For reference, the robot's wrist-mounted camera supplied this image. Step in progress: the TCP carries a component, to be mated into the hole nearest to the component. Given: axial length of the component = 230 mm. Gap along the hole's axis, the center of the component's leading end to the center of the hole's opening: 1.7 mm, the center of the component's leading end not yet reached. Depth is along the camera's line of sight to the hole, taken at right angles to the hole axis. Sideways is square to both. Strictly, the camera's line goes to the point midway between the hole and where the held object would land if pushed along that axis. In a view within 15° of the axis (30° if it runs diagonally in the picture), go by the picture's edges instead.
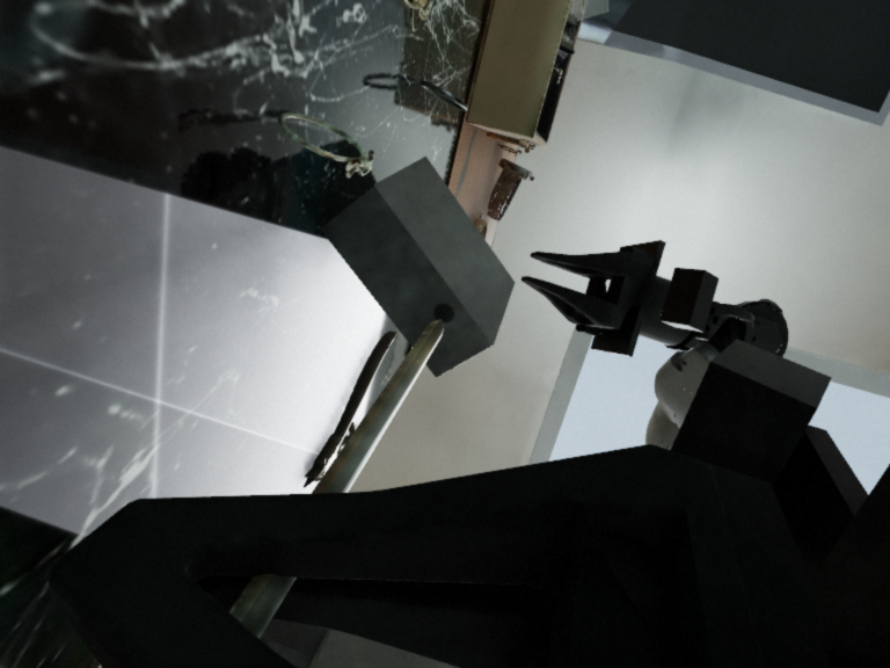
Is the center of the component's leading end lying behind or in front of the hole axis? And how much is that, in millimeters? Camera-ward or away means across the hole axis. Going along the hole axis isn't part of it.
1.7 mm behind
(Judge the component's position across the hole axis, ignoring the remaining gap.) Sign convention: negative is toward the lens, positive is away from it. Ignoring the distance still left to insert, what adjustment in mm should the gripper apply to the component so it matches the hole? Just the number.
-1.7
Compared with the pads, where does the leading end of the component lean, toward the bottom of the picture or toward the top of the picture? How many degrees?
0°
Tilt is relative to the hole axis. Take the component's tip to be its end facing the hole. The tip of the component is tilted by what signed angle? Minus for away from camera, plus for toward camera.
-3°
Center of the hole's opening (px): [443, 313]
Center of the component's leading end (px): [441, 320]
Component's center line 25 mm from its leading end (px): [419, 355]
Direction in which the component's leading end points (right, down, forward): [0.21, -0.37, 0.90]
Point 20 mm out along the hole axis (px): [426, 342]
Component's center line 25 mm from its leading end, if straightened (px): [418, 359]
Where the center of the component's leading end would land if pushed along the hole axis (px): [442, 318]
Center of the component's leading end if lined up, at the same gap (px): [442, 315]
